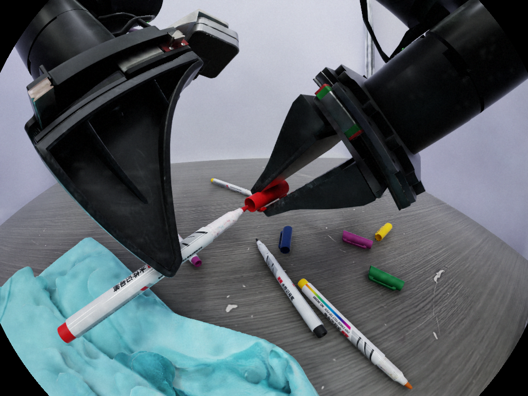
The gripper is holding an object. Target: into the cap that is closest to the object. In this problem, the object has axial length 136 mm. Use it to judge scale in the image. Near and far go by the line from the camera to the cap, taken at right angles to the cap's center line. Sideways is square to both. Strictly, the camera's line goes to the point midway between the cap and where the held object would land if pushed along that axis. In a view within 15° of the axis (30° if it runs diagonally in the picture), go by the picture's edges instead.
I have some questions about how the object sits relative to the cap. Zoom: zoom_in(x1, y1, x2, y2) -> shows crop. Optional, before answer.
zoom_in(200, 170, 300, 270)
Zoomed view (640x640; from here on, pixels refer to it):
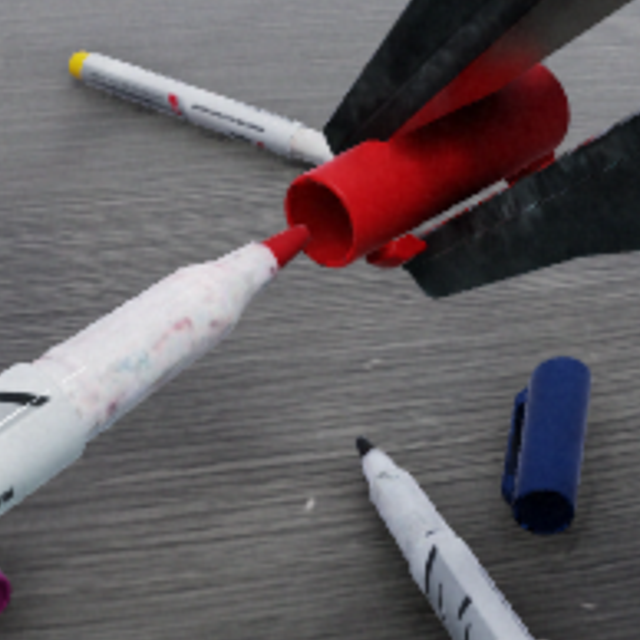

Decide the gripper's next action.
Tilt the object's tail end 5.1 deg toward the top of the picture, pivoting on its leading end. Then push it straight in.

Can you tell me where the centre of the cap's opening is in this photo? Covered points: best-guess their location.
(319, 222)

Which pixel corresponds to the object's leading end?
(307, 230)

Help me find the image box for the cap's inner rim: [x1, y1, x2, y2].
[288, 182, 351, 262]

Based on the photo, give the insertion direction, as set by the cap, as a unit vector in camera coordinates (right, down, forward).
[0.63, -0.34, 0.70]

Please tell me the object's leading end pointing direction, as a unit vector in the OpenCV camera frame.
[0.59, -0.42, 0.69]

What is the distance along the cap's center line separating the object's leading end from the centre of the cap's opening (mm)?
1.7

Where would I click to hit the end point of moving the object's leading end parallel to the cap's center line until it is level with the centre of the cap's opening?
(318, 225)

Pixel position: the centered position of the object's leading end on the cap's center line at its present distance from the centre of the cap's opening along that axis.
(308, 228)

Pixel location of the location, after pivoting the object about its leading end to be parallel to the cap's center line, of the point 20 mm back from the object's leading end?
(165, 306)
